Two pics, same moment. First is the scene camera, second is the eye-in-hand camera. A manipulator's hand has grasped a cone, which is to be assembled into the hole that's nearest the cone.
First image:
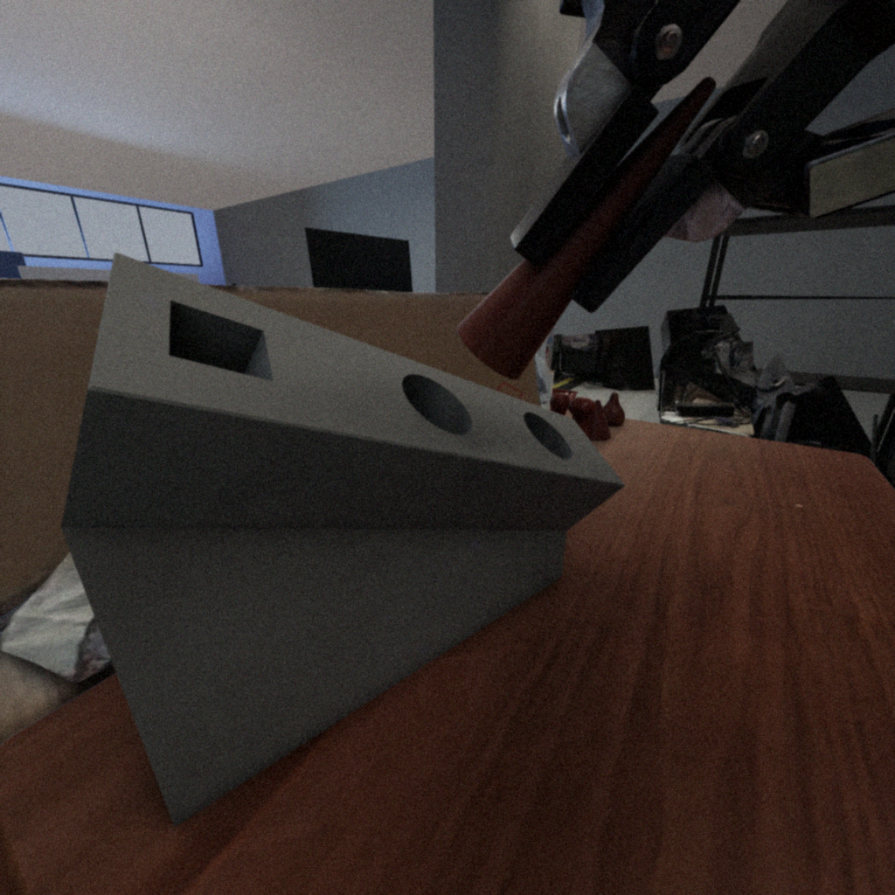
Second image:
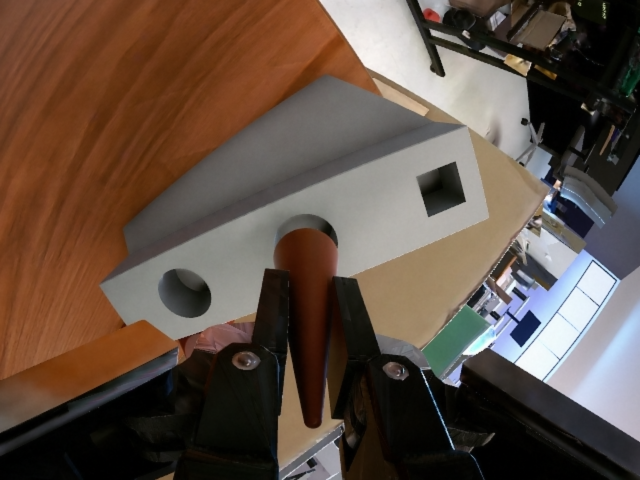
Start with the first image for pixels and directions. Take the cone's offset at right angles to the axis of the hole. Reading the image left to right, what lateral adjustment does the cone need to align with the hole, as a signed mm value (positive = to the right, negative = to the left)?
-2.3 mm
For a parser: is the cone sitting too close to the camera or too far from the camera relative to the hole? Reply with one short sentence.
It is too close to the camera.
